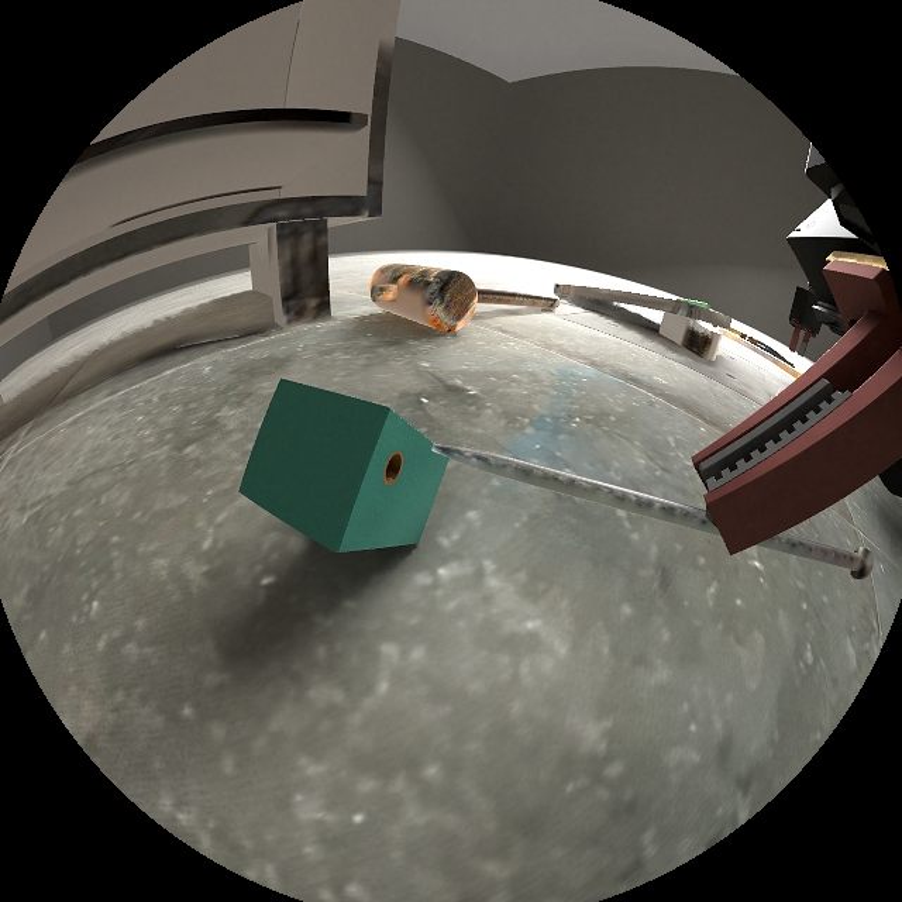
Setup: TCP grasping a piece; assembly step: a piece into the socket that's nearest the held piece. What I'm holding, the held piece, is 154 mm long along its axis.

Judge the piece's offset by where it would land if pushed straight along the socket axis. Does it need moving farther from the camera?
No.
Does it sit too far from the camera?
Yes.
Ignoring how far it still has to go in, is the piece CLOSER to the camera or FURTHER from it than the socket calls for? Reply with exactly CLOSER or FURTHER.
FURTHER
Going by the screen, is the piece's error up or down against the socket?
The error is up on the screen.
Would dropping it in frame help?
Yes
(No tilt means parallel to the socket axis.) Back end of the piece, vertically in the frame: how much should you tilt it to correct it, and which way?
2°, down
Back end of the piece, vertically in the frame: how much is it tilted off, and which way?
2°, up
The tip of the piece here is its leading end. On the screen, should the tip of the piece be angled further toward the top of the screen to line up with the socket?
Yes
